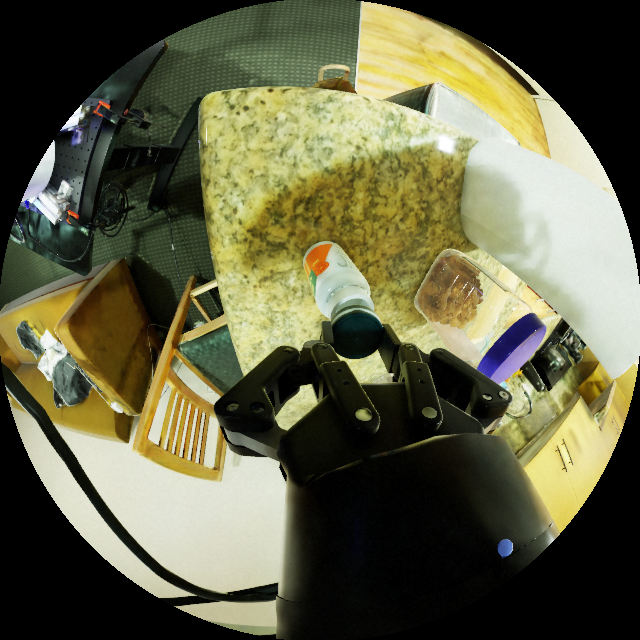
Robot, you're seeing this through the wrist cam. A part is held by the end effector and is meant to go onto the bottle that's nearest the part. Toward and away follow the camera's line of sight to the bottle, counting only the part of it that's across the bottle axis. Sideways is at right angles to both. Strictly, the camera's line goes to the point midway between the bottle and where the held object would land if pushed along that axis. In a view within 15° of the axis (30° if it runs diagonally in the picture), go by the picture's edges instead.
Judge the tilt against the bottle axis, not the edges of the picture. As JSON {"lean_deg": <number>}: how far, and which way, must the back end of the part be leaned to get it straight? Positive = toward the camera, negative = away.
{"lean_deg": -15}
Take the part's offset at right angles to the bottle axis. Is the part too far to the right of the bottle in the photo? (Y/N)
N
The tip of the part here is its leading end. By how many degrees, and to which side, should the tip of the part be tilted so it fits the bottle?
6° to the left
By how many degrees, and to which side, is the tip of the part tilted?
6° to the right
